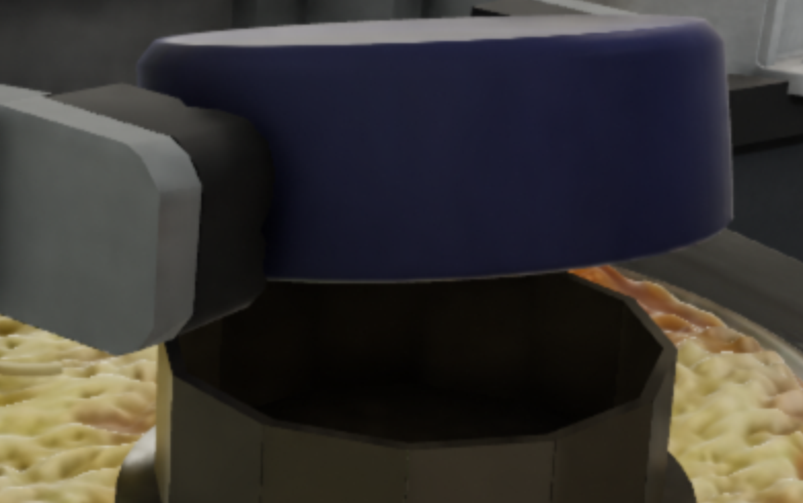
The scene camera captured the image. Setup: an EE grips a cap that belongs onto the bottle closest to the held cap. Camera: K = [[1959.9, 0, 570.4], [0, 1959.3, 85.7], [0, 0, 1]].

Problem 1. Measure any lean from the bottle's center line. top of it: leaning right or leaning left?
left
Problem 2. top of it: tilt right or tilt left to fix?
right
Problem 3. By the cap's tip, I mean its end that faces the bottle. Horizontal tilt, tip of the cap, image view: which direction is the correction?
Left
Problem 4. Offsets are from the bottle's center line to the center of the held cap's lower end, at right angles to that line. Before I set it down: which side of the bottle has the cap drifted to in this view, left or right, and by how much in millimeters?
Right, 1 millimeter
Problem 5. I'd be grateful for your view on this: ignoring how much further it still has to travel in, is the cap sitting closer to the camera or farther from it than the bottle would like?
farther
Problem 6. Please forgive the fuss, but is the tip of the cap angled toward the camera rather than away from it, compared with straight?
Yes
